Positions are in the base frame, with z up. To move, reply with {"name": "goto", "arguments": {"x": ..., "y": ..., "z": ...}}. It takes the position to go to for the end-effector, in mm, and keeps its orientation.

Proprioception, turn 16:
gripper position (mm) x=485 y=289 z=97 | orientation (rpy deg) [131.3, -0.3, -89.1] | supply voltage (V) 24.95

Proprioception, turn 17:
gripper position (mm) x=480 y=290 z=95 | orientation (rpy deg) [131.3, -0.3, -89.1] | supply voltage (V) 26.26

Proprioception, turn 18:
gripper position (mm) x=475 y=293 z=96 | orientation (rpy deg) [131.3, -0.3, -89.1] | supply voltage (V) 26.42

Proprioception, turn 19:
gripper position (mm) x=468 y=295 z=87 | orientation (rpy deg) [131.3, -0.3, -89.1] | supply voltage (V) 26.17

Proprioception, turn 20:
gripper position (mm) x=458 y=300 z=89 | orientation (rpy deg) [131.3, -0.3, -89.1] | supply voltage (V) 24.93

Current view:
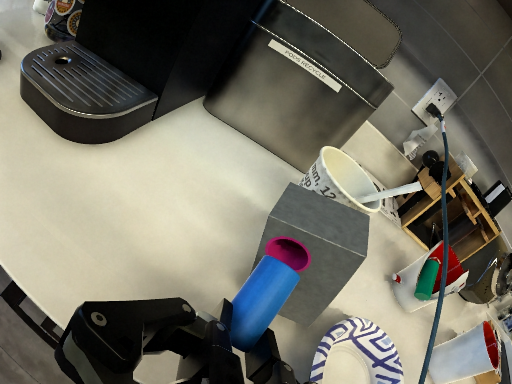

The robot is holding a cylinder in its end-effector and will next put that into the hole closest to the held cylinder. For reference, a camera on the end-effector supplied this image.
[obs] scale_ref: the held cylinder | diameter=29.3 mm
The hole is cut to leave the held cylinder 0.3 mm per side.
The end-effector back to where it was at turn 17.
{"name": "goto", "arguments": {"x": 480, "y": 290, "z": 95}}
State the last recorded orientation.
[131.3, -0.3, -89.1]
